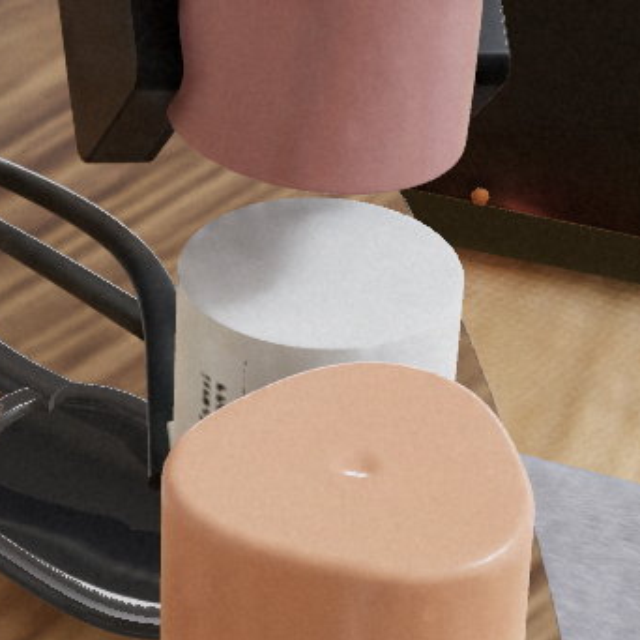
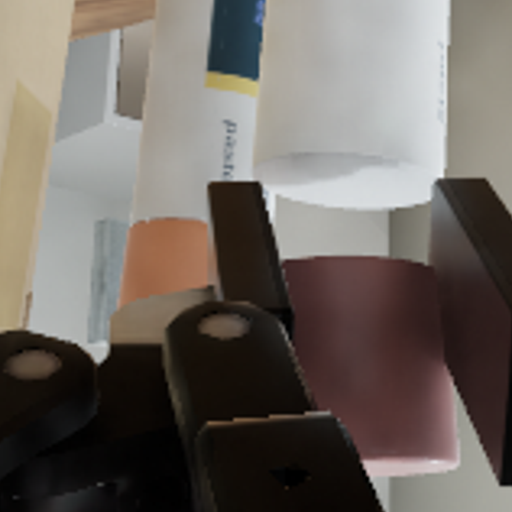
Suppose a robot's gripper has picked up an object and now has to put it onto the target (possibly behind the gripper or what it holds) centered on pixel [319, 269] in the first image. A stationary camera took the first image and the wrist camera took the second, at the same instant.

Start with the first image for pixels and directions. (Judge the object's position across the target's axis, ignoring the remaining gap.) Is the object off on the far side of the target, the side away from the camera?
Yes
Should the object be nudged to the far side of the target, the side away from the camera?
No
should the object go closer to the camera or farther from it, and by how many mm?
closer to the camera, 2 mm
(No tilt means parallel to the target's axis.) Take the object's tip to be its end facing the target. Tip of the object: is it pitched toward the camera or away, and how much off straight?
Toward, 2°
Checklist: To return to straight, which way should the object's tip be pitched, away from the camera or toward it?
The tip should be pitched 2° away from the camera.
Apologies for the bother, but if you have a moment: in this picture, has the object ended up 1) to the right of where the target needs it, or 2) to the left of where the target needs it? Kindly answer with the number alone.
2
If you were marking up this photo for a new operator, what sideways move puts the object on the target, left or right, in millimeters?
Right, 1 mm
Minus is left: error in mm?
-1 mm
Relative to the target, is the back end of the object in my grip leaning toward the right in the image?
Yes
